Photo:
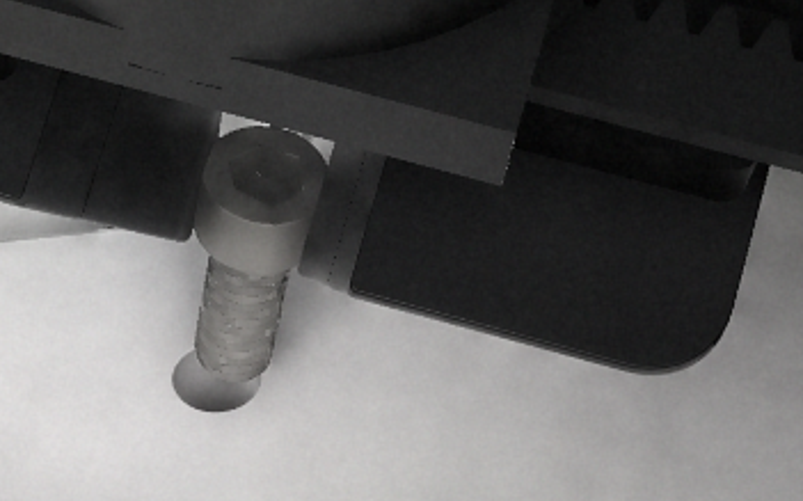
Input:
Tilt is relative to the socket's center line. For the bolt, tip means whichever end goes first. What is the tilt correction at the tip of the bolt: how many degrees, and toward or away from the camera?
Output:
3° toward the camera
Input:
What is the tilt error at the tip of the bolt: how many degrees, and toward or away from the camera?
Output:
3° away from the camera
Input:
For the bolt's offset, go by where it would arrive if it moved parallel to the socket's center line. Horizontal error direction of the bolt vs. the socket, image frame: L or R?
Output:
R
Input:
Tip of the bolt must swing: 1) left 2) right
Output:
2
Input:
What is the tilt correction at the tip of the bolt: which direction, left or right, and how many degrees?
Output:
Right, 8°
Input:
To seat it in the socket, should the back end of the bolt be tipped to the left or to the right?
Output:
left
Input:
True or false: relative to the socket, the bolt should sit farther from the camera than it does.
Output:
False
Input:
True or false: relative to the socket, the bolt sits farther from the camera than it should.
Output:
True
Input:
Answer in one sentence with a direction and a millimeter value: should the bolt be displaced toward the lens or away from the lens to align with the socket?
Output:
It should be displaced 3 mm toward the lens.
